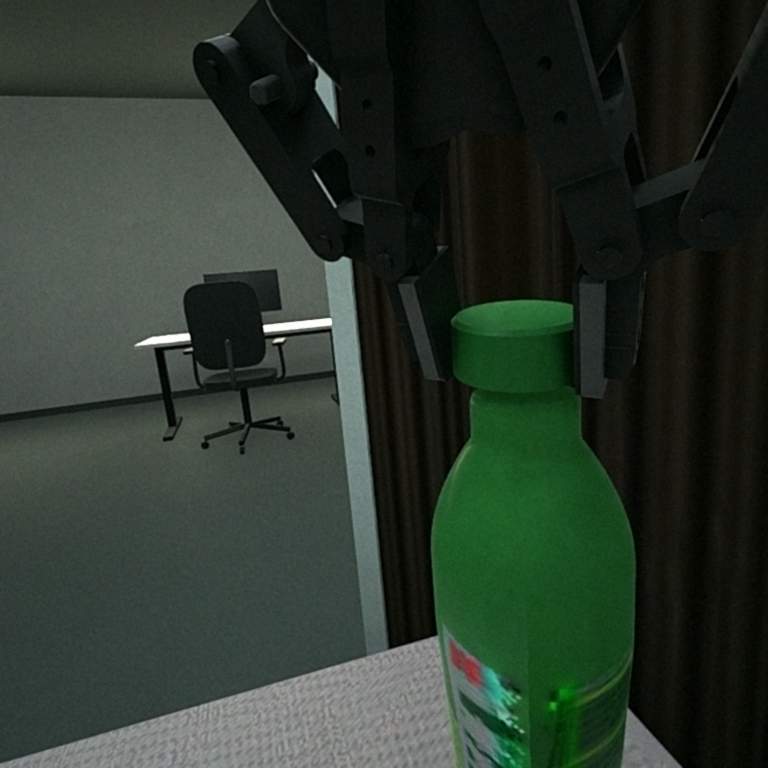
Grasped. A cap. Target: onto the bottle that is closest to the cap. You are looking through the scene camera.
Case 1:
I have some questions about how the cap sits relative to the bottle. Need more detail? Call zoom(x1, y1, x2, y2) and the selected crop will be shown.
zoom(420, 180, 670, 430)
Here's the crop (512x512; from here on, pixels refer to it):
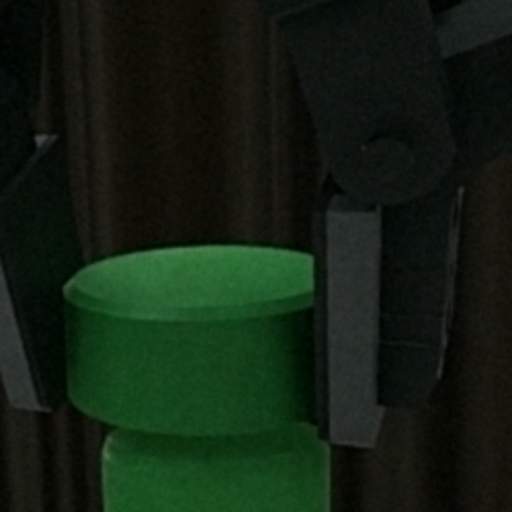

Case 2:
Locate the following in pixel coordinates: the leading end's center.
[199, 385]

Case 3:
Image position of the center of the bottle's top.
[211, 435]

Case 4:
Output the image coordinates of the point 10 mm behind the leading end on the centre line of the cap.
[199, 322]

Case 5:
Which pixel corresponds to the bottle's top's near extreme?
[213, 463]

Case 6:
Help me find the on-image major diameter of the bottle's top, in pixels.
223 px

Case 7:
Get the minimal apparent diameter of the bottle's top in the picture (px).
50 px

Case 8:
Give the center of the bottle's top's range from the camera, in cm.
15.9 cm

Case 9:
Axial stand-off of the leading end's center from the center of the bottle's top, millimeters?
8.2 mm

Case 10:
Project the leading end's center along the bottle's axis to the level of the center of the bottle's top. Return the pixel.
[200, 437]

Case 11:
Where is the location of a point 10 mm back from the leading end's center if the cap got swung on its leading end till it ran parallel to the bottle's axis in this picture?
[197, 320]

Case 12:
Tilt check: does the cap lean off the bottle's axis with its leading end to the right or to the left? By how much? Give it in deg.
Left, 2°

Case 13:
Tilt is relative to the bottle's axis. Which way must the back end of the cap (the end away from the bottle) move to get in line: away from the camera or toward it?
Away from the camera

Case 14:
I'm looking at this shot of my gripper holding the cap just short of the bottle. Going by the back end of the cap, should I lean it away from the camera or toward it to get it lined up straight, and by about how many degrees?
Away from the camera, 9°

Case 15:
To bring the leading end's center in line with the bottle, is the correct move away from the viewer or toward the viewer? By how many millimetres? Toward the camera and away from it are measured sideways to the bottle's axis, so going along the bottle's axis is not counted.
Away, 1.4 mm

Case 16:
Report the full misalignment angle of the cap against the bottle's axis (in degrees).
9°

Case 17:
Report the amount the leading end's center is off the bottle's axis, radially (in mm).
2.1 mm
